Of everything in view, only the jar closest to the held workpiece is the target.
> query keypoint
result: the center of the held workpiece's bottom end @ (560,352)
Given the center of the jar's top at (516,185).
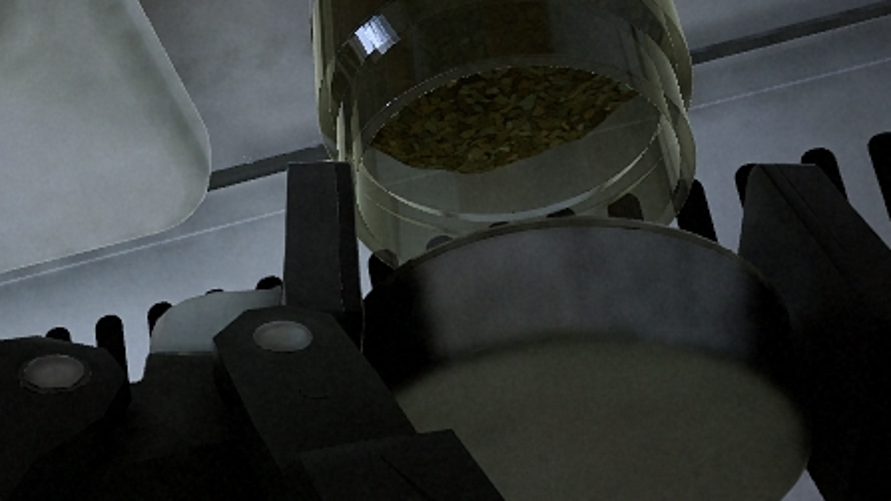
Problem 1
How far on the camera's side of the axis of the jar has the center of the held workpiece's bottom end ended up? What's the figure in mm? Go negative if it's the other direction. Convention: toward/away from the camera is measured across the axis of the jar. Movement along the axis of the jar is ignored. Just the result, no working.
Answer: -1.7
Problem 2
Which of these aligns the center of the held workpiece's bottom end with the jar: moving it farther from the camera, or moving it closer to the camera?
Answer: closer
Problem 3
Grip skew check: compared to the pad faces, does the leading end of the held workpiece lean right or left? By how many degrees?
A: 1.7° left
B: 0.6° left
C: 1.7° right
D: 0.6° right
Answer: C
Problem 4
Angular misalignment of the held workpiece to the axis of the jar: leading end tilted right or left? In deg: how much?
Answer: 2.8° right
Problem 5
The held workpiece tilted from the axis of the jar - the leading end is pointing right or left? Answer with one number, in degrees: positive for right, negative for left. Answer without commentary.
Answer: 2.8
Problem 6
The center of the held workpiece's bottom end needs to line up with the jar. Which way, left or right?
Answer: left
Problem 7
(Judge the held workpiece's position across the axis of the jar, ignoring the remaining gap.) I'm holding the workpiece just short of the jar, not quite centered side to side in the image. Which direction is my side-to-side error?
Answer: Rightward.
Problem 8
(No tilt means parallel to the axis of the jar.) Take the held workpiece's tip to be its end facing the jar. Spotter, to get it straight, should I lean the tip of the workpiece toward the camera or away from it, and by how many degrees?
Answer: Away from the camera, 1.6°
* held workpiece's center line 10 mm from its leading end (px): (570,435)
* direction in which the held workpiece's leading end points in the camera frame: [0.05, -0.75, 0.66]
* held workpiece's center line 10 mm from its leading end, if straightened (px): (575,433)
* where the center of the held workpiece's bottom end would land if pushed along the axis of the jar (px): (532,193)
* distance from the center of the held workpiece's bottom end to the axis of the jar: 2.4 mm
